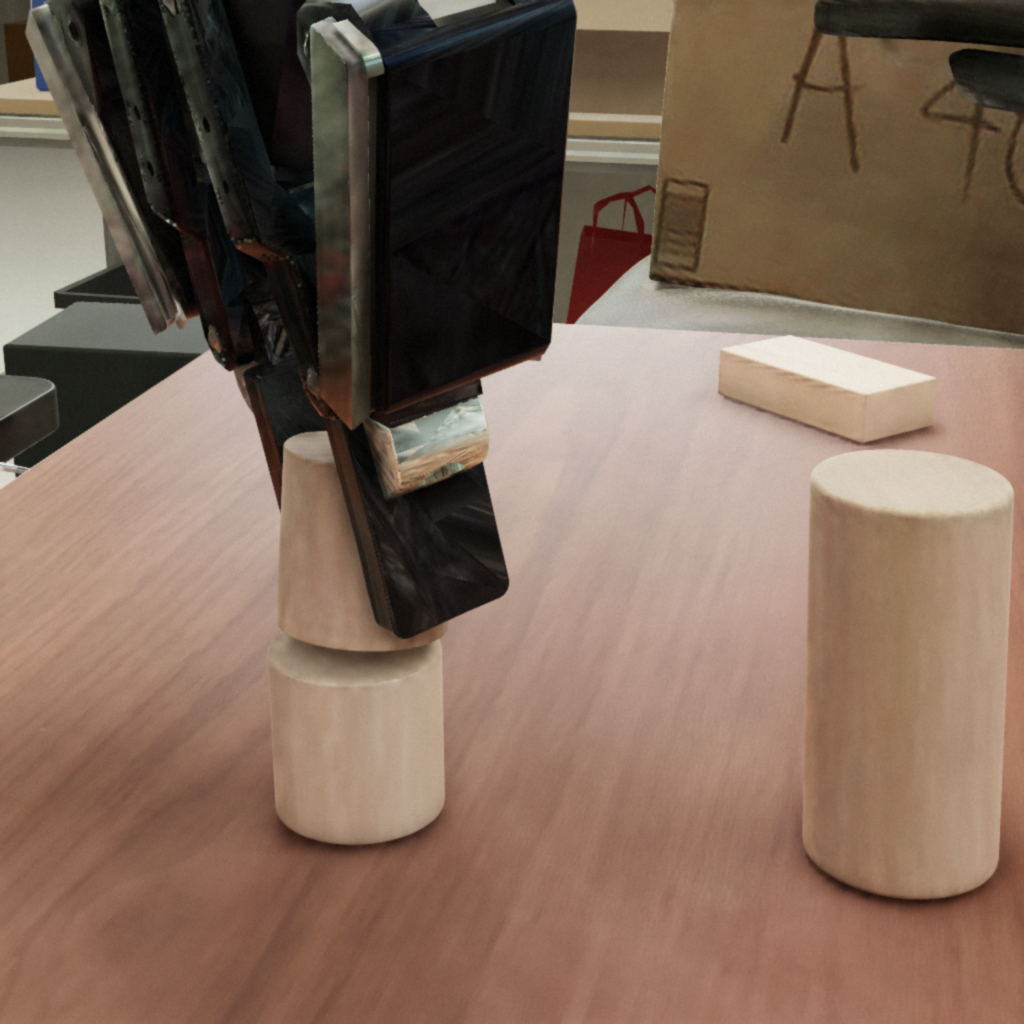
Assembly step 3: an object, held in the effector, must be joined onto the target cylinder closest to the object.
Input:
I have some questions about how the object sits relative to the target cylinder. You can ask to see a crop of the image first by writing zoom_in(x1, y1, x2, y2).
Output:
zoom_in(220, 420, 590, 790)
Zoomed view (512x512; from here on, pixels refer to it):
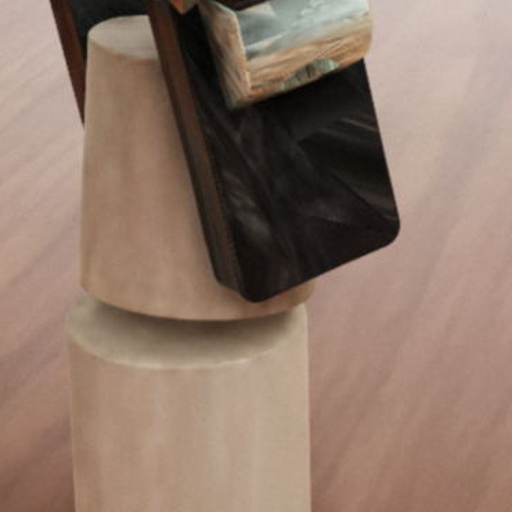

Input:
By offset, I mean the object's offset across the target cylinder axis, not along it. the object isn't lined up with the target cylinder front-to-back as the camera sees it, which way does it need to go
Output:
forward, toward the camera

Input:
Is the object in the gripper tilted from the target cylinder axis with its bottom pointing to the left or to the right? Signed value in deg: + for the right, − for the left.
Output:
-4

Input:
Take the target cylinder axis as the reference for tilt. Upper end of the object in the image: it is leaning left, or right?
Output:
right

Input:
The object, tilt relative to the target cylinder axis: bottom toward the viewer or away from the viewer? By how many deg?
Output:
5° toward

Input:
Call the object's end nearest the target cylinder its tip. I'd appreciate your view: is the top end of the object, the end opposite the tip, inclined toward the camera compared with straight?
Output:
No

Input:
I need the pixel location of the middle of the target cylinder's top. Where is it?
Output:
[186, 313]

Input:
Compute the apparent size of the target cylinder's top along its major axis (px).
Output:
241

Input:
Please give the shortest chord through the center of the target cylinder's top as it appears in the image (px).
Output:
99

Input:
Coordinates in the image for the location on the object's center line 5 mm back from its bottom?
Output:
[198, 241]

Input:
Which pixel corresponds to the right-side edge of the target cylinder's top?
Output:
[308, 309]

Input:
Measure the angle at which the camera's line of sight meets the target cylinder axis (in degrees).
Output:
66

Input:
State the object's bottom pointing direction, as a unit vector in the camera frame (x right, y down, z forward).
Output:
[-0.06, 0.97, 0.25]

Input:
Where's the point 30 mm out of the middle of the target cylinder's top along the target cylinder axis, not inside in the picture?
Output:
[178, 76]

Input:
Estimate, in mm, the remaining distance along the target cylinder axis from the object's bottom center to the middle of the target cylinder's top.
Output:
3.8 mm

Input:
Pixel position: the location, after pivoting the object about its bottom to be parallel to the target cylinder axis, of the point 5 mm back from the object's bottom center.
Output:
[196, 242]

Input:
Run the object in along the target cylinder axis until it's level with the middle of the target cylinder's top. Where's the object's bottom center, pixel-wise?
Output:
[198, 310]

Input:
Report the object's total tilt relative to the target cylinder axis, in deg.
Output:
7

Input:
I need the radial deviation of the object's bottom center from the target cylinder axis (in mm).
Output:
1.6
